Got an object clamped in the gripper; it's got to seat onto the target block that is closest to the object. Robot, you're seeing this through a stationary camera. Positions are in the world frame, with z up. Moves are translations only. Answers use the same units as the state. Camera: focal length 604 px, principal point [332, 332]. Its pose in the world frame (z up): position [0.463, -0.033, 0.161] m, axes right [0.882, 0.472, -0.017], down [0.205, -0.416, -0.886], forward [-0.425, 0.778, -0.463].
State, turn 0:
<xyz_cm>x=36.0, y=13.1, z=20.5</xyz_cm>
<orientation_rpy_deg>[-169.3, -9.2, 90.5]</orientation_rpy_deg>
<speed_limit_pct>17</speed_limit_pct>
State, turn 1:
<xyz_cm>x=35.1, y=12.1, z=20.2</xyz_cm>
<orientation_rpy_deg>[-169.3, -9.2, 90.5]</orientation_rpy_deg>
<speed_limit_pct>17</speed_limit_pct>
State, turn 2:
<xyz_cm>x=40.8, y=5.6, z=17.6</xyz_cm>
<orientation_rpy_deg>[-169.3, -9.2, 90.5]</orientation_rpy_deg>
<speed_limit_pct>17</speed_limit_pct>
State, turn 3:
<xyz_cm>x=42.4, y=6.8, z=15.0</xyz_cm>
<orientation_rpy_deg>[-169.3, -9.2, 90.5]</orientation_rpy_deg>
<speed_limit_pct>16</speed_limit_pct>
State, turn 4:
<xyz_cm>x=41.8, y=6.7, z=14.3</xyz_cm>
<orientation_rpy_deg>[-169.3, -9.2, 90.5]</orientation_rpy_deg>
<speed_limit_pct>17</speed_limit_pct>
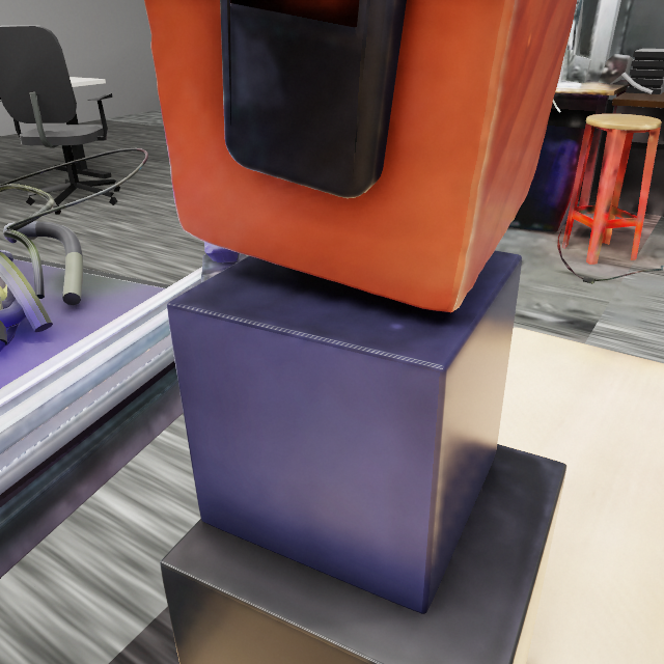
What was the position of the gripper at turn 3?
x=42.4, y=6.8, z=15.0

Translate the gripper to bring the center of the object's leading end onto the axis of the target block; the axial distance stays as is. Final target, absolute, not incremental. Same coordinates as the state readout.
x=42.0, y=5.8, z=14.3

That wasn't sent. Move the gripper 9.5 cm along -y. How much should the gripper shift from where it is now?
x=0.0, y=-9.5, z=0.0

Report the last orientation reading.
[-169.3, -9.2, 90.5]
